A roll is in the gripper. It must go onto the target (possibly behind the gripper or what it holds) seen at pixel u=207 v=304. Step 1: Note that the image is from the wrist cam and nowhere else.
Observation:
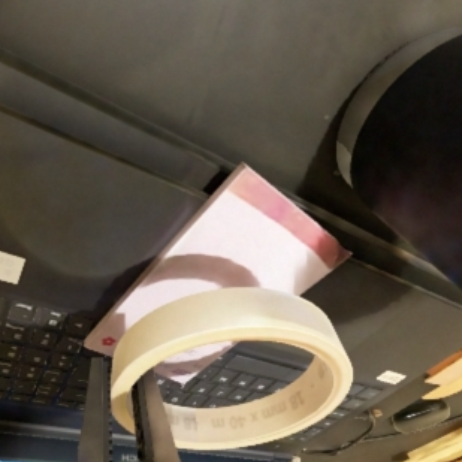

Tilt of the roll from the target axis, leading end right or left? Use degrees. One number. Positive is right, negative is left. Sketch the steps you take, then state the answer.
Leading end at [220, 363]
10 mm back along its center line: [223, 382]
If it were straight, that would be at [225, 382]
The difference has a component of 2.1 px left
At about 2.33 px/mm, that's 2.1 / 2.33 = 0.9 mm
Its back end leans asin(0.9 / 10) = 5° that way, so its leading end points right
Answer: +5

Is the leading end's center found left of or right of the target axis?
left

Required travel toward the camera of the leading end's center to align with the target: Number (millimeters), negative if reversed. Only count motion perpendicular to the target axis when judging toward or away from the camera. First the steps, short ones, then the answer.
Leading end at [220, 363], target at [207, 304]
Gap along the axis ≈ 49.5 mm
Pushed straight on, it lands at [200, 290]
Its miss has a component of 15.6 px toward the camera
Scale that way ≈ 1.25 px/mm
Offset = 15.6 / 1.25 = 12.5 mm
Answer: -12.5

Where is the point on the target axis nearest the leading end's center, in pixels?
[228, 377]
